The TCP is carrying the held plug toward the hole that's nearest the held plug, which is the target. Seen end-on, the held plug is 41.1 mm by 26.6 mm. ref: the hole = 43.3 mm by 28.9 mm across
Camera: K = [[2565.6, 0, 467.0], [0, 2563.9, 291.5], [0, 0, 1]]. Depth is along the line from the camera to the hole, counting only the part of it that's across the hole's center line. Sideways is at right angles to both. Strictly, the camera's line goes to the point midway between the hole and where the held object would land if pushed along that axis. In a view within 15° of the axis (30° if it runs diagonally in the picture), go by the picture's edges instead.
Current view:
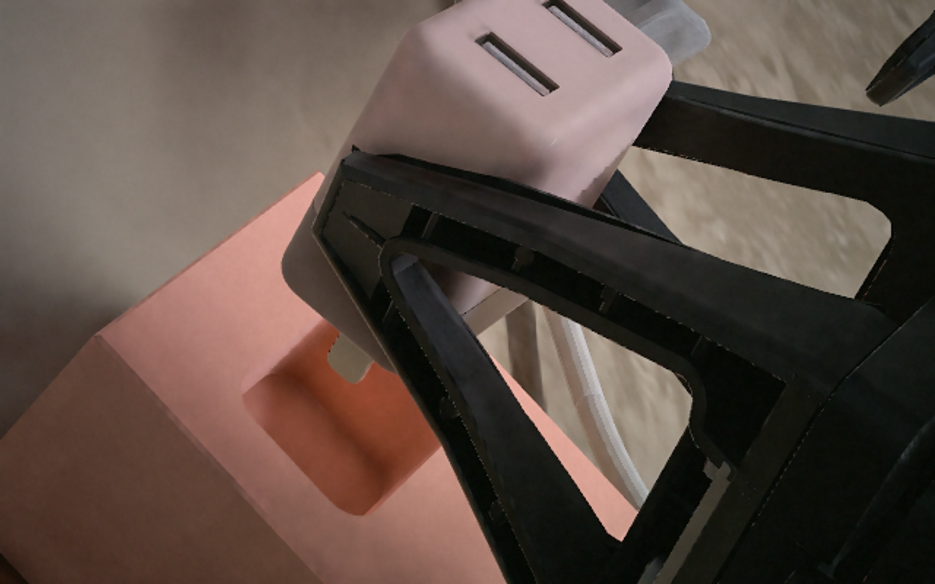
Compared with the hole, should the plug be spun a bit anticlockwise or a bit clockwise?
anticlockwise
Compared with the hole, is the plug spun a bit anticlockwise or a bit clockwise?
clockwise
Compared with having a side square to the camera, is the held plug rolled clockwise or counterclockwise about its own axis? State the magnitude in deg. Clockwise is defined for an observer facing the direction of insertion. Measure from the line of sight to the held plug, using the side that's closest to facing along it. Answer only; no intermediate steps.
clockwise, 16°
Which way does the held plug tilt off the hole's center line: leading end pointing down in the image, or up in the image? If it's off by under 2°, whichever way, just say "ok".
down
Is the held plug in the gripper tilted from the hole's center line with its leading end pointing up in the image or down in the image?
down
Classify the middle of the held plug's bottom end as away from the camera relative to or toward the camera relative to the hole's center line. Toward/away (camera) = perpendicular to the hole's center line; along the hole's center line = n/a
toward
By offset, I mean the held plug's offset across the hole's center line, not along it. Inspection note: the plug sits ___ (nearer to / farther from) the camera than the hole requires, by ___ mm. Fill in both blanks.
Nearer to, 19.8 mm
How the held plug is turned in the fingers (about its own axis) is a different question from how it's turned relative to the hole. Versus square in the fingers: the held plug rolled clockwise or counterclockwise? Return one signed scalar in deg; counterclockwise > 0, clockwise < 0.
1
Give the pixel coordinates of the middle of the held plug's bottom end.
(364, 357)
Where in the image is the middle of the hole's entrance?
(363, 395)
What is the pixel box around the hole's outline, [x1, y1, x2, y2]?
[227, 273, 488, 529]
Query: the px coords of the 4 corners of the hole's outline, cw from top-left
(227, 390), (369, 273), (488, 400), (356, 529)
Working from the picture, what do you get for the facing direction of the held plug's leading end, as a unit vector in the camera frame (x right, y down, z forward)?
[-0.42, 0.69, 0.58]
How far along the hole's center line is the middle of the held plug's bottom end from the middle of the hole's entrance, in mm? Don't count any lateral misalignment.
23.6 mm
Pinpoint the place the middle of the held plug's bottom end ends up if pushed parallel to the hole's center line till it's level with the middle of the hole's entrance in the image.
(282, 438)
